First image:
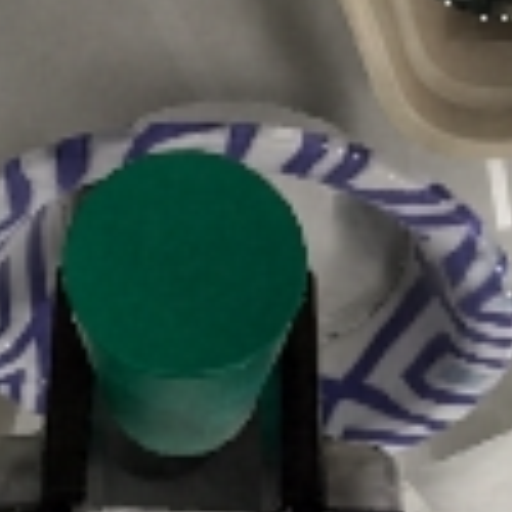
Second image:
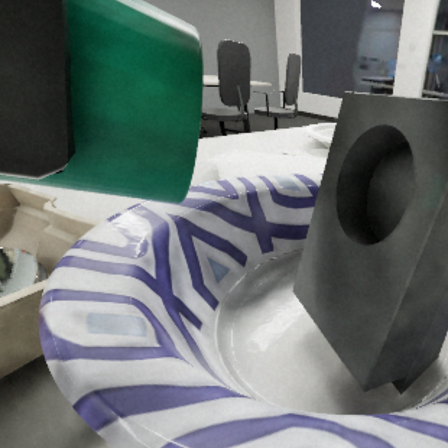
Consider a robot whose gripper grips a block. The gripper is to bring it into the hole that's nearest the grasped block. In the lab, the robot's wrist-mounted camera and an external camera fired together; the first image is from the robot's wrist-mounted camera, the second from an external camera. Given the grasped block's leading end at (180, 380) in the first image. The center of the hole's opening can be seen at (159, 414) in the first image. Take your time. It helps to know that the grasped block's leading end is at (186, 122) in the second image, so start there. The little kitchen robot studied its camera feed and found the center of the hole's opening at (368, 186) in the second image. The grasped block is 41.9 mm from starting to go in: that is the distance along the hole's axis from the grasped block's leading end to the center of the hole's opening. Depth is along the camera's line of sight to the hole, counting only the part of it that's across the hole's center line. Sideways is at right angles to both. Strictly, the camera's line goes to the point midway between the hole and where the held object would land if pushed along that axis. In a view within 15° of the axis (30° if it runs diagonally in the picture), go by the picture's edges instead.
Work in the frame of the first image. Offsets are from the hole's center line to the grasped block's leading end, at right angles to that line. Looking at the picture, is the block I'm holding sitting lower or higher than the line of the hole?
lower
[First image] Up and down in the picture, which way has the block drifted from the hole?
Down
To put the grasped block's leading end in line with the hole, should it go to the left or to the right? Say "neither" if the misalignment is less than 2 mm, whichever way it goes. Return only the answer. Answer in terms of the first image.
Left
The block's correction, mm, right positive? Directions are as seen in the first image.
-3.7 mm
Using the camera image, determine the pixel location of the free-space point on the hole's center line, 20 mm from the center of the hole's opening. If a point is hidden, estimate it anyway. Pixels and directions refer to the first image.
(160, 395)
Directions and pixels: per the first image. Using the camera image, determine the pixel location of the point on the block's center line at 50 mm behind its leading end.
(187, 286)
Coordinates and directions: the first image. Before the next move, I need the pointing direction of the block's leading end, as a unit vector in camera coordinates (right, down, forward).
[-0.02, 0.21, 0.98]
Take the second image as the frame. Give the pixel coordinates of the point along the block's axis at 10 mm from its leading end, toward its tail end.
(111, 100)
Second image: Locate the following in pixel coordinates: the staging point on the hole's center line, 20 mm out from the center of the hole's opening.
(302, 168)
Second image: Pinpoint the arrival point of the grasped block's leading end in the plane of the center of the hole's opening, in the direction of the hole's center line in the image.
(363, 175)
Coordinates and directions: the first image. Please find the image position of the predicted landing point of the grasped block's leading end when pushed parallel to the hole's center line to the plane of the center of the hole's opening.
(174, 424)
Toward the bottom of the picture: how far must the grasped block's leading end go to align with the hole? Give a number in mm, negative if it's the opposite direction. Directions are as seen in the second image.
2.5
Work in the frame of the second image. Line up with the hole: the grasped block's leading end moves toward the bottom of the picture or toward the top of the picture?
Down
